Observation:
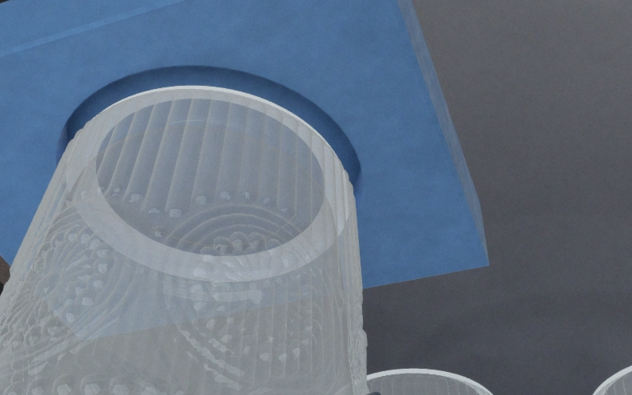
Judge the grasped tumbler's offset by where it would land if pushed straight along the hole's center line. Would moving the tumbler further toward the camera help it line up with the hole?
No
